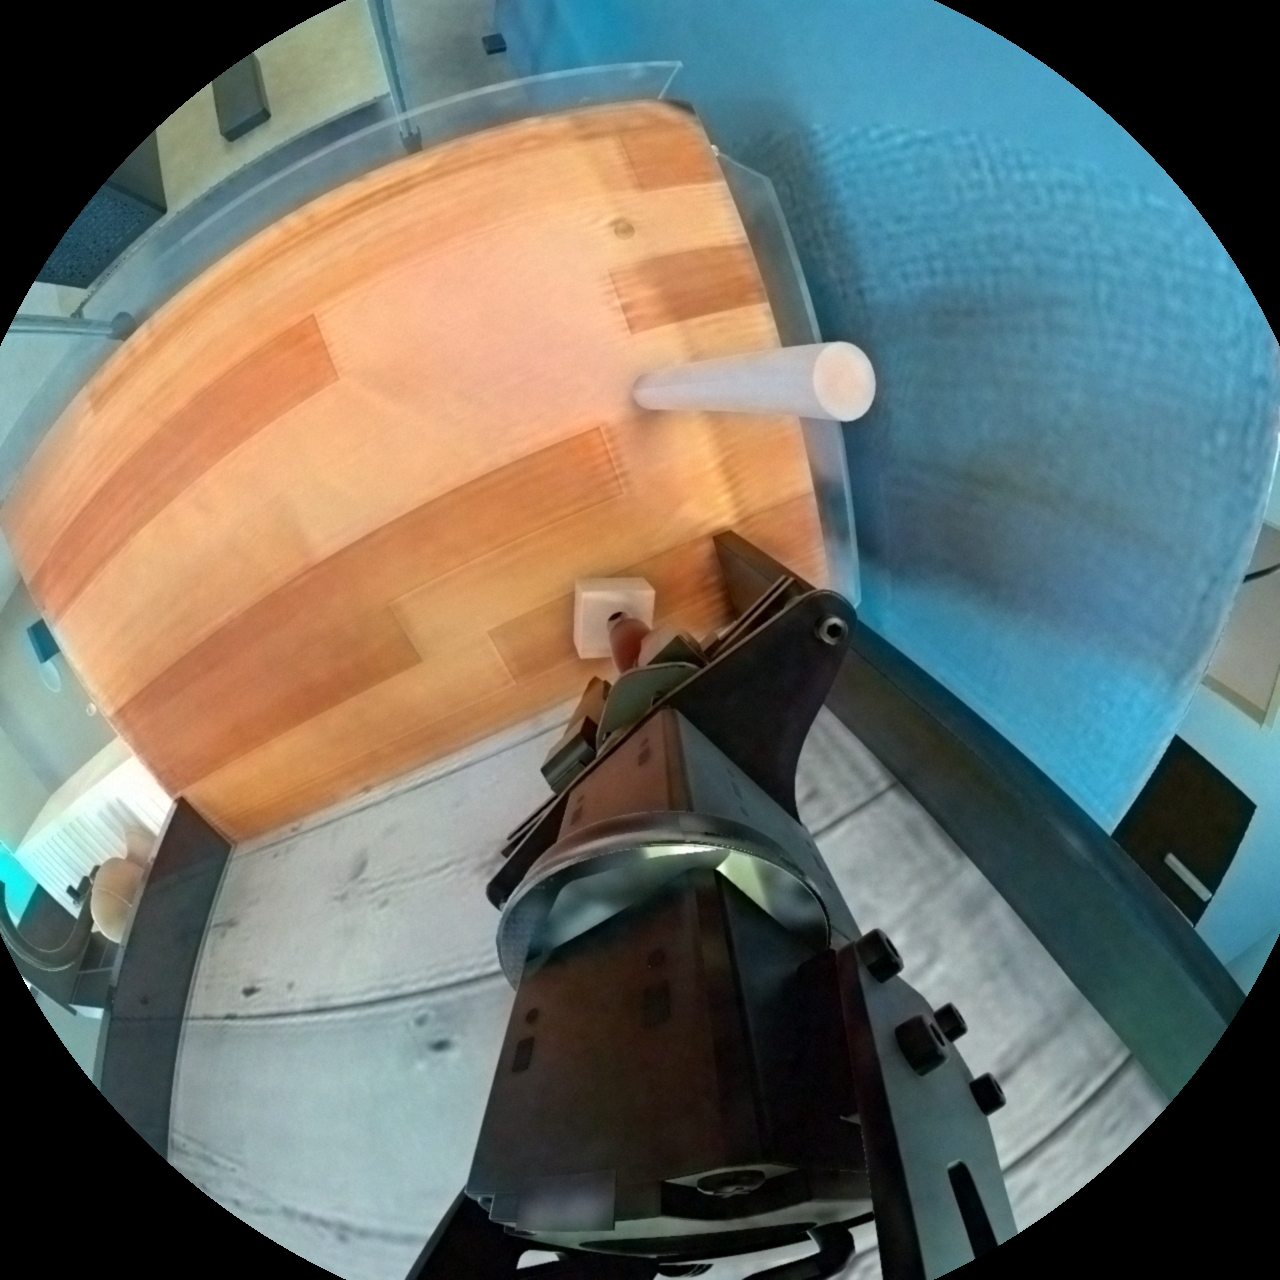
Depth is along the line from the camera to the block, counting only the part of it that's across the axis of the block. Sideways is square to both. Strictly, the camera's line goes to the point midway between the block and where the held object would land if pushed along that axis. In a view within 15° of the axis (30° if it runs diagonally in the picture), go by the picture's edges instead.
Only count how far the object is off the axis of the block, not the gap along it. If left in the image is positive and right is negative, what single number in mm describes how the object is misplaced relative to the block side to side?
-1.7 mm

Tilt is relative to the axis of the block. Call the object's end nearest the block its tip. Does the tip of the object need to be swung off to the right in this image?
No.

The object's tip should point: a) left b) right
a

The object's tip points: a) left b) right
b

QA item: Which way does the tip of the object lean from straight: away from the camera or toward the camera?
The tip leans 4° away from the camera.

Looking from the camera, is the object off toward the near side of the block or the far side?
Far side

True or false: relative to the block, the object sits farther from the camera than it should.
True
